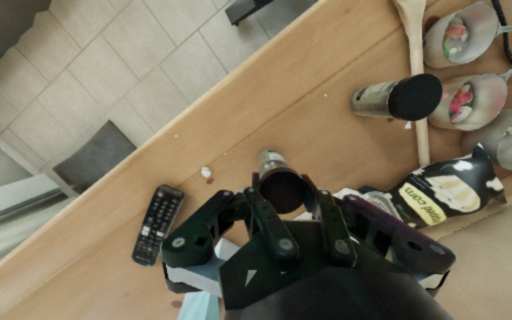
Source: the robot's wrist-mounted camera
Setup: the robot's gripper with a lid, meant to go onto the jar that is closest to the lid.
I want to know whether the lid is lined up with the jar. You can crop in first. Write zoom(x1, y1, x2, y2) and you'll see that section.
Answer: zoom(240, 140, 340, 240)
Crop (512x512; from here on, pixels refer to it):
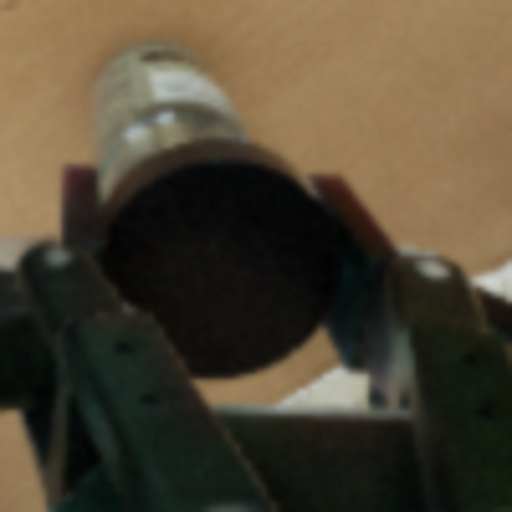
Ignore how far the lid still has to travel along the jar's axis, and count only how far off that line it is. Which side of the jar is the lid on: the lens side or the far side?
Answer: the lens side
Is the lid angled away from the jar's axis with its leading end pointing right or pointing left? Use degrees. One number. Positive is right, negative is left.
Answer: 0
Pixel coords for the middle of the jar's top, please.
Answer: (186, 216)
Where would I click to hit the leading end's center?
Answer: (209, 247)
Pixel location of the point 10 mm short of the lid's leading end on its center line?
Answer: (218, 274)
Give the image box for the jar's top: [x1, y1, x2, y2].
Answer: [104, 139, 268, 289]
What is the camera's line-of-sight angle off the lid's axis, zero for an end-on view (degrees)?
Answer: 29 degrees
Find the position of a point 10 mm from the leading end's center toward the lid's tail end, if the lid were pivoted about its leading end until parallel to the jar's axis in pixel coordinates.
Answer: (218, 274)
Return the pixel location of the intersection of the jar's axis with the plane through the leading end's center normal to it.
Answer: (204, 278)
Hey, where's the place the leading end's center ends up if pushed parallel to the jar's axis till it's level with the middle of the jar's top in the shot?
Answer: (190, 189)
